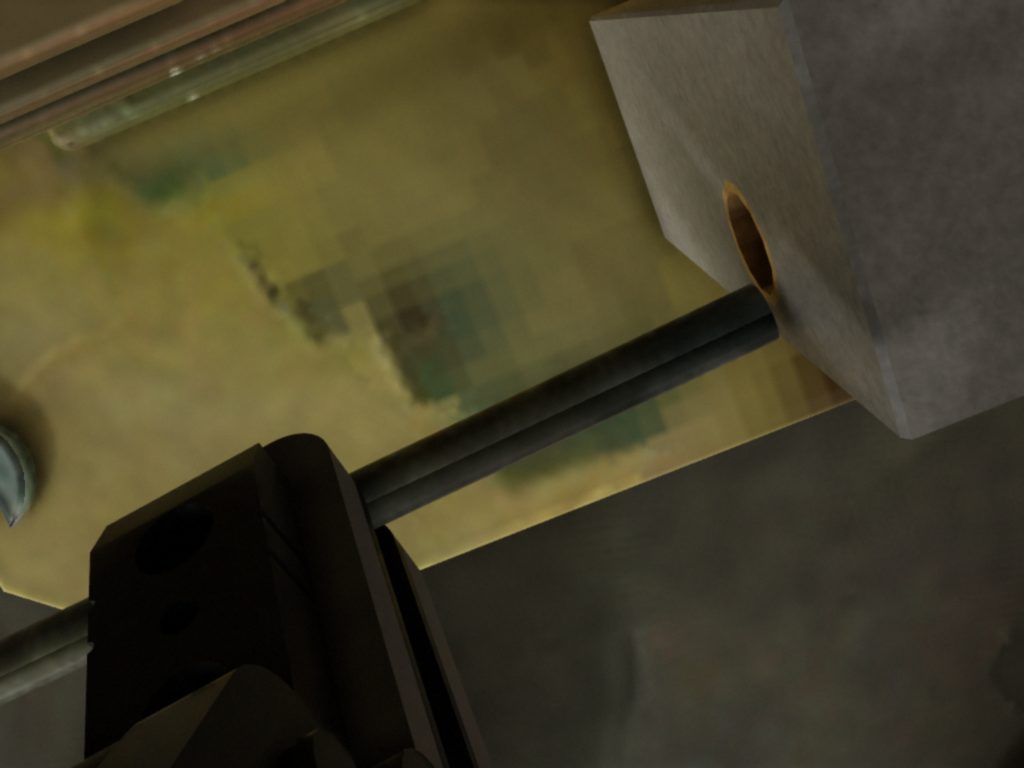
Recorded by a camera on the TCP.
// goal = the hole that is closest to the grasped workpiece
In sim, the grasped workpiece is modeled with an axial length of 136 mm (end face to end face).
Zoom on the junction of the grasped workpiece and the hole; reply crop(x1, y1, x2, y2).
crop(370, 60, 880, 570)
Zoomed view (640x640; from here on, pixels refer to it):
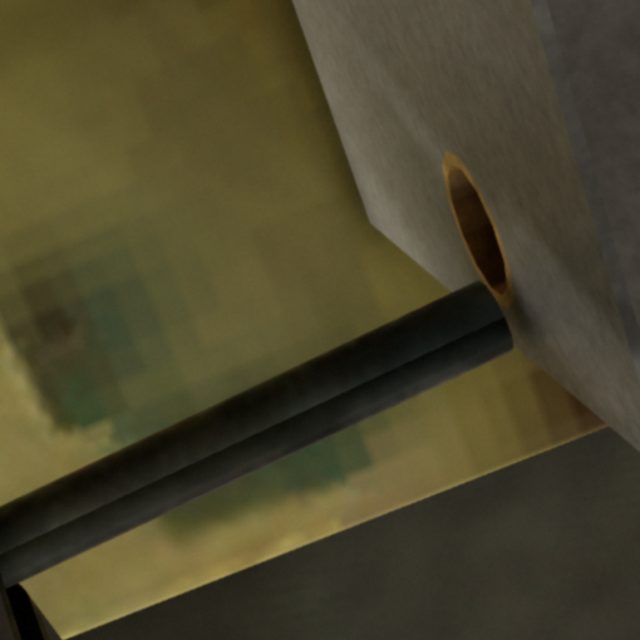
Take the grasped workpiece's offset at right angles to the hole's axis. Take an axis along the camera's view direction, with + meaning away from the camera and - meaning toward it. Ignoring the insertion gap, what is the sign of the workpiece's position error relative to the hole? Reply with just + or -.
-
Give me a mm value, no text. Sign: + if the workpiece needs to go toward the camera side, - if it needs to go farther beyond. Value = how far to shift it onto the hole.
-2.4
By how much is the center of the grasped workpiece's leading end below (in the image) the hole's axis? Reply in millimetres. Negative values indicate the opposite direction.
6.4
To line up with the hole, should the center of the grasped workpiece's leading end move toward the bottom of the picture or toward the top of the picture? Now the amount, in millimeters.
up, 6.4 mm
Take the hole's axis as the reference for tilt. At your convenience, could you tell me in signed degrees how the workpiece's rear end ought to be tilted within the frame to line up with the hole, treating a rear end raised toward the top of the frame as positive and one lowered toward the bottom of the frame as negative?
+3.3°
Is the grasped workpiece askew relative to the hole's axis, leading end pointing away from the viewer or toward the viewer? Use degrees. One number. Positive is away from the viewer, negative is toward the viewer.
0.5
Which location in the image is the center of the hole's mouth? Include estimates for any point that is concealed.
(476, 230)
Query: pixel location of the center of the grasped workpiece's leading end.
(494, 315)
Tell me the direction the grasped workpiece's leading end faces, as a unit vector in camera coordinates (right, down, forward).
[0.90, -0.43, -0.04]
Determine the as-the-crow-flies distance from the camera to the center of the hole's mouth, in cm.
9.8 cm
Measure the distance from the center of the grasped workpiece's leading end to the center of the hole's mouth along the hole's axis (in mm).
1.7 mm
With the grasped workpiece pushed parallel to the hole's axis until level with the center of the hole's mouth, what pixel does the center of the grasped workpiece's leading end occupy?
(515, 307)
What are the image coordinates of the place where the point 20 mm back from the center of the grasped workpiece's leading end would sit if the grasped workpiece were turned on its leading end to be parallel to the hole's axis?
(241, 418)
